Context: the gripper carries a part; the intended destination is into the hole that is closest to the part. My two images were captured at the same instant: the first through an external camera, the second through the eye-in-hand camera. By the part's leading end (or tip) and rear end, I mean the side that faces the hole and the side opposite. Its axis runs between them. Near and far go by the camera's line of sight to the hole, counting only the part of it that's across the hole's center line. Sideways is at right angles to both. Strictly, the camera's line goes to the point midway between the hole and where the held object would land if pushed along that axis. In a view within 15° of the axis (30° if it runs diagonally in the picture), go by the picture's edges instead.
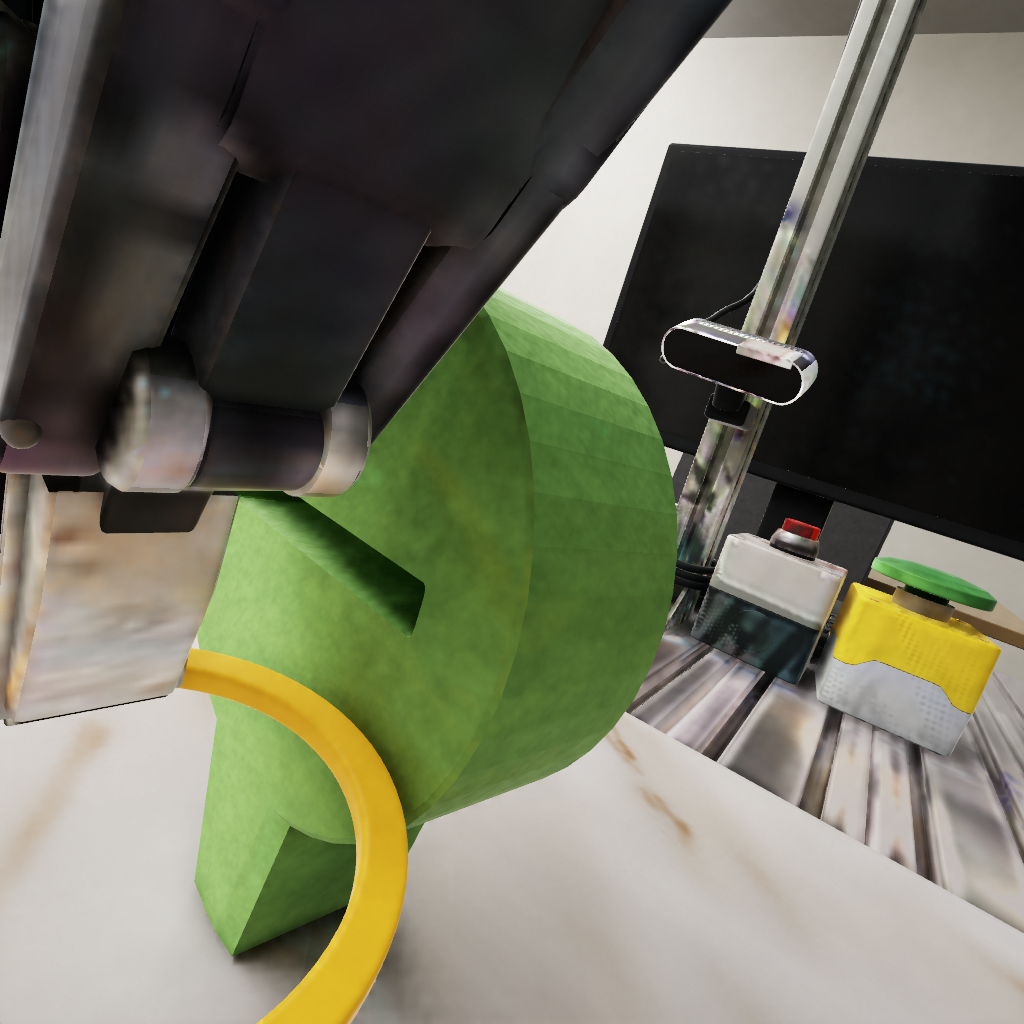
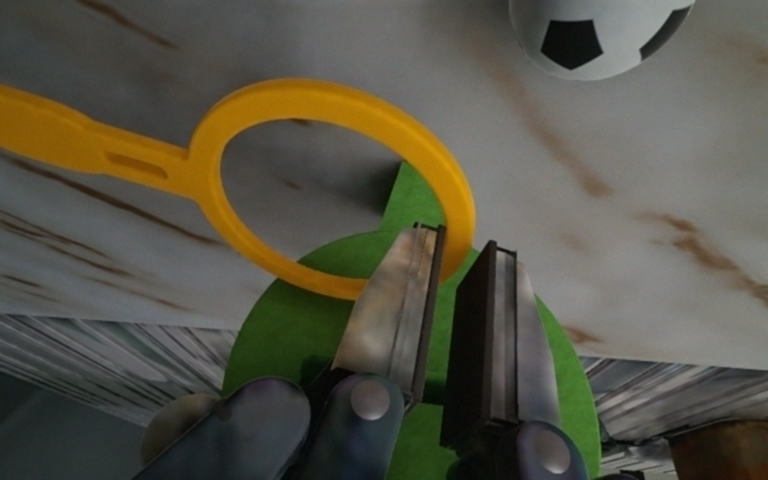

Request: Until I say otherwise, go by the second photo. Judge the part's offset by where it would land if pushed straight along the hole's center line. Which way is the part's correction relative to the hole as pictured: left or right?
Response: Right
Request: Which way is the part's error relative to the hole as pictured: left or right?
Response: Left
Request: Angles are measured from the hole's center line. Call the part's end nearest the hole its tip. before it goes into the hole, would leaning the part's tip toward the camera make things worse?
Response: yes
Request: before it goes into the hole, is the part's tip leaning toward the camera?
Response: yes
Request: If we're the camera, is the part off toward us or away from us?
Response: away from us
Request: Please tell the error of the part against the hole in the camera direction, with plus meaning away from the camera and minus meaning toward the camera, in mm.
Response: +11.0 mm
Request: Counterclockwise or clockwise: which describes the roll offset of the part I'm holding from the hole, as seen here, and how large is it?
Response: Clockwise, 8°.
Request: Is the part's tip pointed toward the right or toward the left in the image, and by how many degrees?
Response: Toward the right, 2°
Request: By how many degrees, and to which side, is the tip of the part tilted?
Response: 2° to the right
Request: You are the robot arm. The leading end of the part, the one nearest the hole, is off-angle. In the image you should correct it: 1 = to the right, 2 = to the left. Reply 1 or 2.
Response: 2
